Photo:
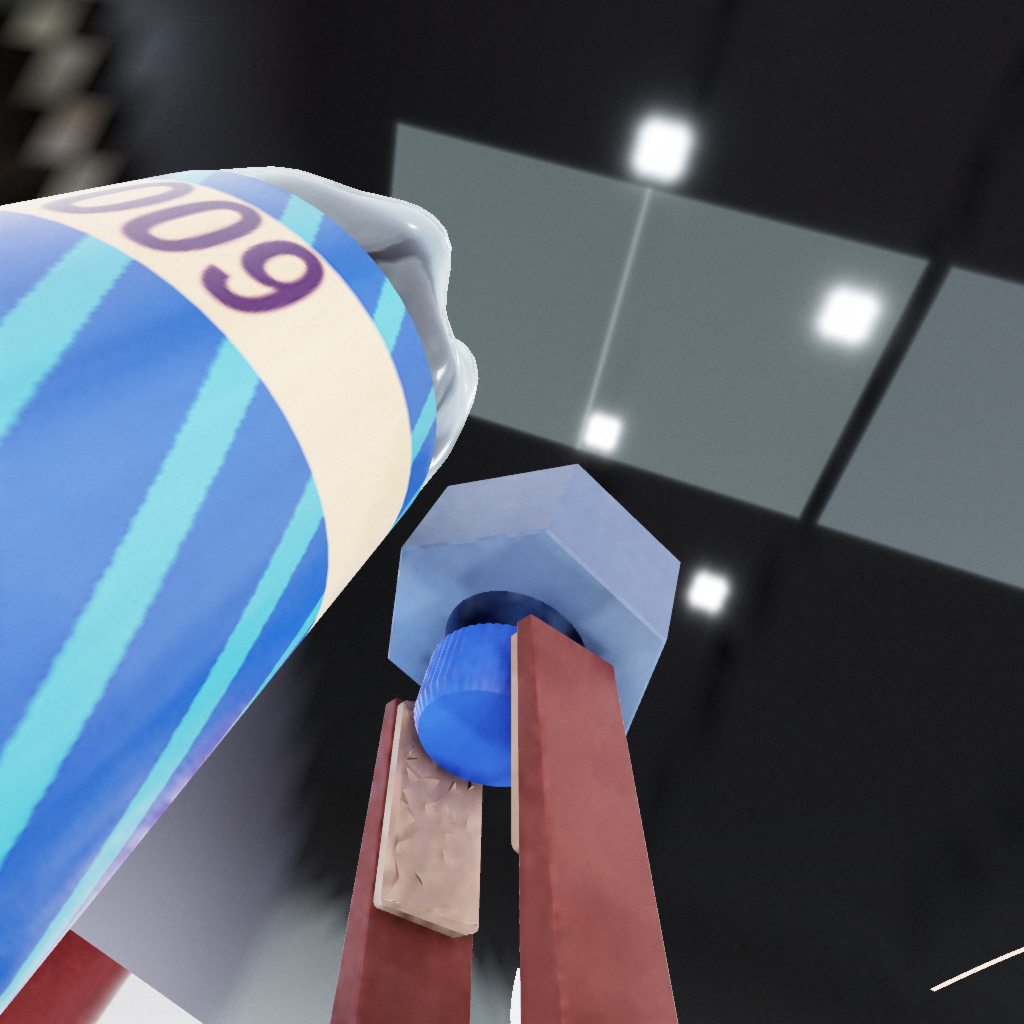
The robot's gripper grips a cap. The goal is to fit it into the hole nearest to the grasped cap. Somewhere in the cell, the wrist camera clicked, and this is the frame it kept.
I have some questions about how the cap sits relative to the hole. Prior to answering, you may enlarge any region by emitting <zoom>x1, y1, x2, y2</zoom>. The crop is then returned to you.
<zoom>400, 540, 640, 780</zoom>
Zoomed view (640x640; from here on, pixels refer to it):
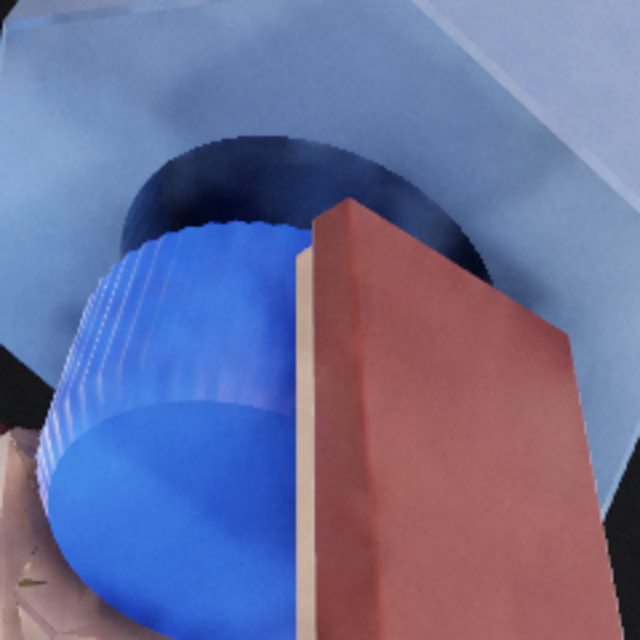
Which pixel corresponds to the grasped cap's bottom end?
[272, 369]
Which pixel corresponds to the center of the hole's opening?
[306, 296]
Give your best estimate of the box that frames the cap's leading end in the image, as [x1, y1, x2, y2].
[81, 220, 467, 502]
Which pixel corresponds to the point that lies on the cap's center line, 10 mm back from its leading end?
[249, 469]
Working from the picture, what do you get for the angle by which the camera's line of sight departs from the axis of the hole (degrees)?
45
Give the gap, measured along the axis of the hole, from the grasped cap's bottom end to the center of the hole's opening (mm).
5.5
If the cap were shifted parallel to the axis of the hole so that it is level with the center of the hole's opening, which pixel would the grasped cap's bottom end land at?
[293, 321]
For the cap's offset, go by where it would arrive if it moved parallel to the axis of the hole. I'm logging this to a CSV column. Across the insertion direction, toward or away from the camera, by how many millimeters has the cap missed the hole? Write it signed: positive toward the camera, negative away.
-3.1
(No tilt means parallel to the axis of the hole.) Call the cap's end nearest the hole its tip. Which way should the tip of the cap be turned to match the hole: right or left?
Right
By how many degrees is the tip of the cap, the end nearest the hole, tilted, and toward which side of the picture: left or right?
8° to the left
